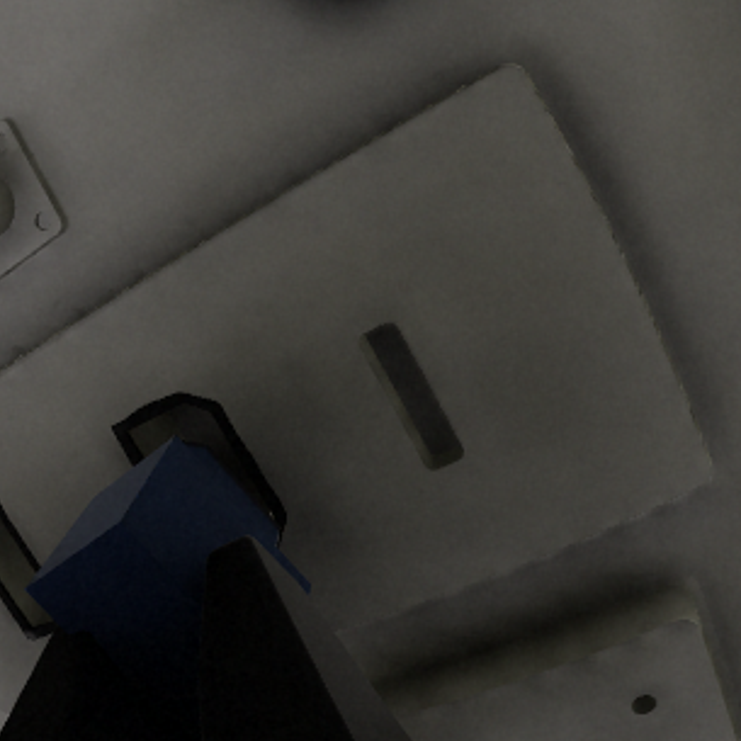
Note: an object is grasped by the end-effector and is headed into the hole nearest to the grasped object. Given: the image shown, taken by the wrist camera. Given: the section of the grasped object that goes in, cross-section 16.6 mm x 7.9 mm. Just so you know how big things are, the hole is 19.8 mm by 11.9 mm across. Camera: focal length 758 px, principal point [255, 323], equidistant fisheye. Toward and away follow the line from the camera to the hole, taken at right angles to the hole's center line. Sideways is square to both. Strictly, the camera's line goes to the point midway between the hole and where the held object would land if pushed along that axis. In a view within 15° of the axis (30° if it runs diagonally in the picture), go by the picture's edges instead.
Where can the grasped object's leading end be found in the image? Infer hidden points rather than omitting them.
[217, 504]

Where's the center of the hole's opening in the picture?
[203, 484]

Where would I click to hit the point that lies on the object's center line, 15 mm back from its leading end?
[188, 574]

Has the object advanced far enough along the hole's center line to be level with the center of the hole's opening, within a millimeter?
No

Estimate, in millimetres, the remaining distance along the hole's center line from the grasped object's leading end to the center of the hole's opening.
5 mm

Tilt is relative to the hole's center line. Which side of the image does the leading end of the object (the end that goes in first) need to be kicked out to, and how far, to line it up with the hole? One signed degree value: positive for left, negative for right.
-7.1°

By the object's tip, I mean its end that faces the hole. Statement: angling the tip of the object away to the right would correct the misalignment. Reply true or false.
true

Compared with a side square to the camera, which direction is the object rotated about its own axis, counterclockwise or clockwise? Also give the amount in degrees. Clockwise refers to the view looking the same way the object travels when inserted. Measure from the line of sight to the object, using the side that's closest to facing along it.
Clockwise, 29.1°

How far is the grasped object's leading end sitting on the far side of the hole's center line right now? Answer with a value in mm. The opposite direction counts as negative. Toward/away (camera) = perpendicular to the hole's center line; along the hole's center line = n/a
-2

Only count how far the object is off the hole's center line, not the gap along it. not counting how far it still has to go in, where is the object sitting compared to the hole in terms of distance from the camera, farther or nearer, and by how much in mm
nearer, 2 mm

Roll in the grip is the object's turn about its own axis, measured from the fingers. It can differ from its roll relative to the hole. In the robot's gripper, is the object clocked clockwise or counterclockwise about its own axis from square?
Counterclockwise

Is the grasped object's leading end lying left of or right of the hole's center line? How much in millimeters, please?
Right, 3 mm

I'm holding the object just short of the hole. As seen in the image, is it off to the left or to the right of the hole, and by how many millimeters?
To the right, 3 mm

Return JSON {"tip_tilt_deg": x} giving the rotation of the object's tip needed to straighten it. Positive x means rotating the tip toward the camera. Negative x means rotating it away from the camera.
{"tip_tilt_deg": 6.1}

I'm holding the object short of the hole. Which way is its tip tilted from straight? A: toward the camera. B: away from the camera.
B

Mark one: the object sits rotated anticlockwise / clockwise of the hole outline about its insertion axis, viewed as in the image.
anticlockwise

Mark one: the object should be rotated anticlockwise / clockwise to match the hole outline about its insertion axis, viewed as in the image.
clockwise
